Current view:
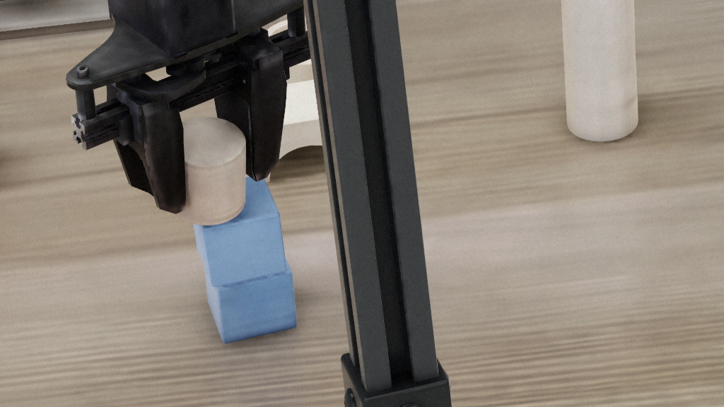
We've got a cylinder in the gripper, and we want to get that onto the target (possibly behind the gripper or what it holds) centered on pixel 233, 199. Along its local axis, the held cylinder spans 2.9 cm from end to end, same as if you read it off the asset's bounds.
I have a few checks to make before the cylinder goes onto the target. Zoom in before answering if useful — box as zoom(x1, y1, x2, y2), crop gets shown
zoom(110, 90, 360, 340)
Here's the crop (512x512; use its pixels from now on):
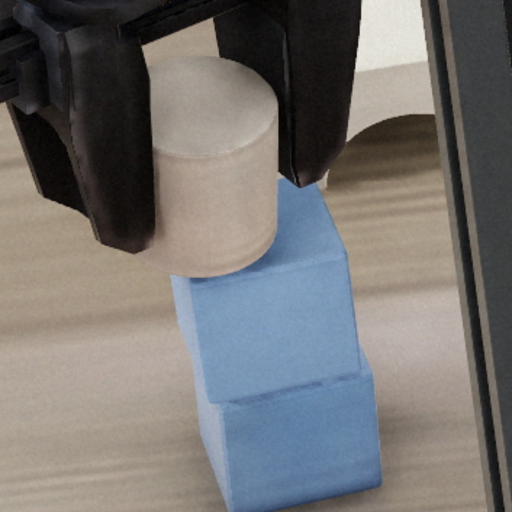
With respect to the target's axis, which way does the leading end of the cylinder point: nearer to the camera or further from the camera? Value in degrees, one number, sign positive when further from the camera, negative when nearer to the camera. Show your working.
Leading end at (198, 228)
20 mm back along its center line: (197, 144)
If it were straight, that would be at (186, 137)
The difference has a component of 6.8 px nearer to the camera
At about 3.05 px/mm, that's 6.8 / 3.05 = 2.2 mm
Its back end leans asin(2.2 / 20) = 6° that way, so its leading end points further from the camera
Final answer: 6
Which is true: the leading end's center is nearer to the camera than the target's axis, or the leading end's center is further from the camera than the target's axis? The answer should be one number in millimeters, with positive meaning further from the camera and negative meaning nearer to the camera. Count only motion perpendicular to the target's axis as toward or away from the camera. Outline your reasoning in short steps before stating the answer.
Leading end at (198, 228), target at (252, 225)
Gap along the axis ≈ 4.6 mm
Pushed straight on, it lands at (200, 249)
Its miss has a component of 17.0 px nearer to the camera
Scale that way ≈ 3.08 px/mm
Offset = 17.0 / 3.08 = 5.5 mm
Final answer: -5.5
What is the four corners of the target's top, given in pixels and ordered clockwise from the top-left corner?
(157, 200), (312, 168), (348, 251), (190, 284)
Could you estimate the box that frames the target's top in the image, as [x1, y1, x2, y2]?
[157, 168, 348, 284]
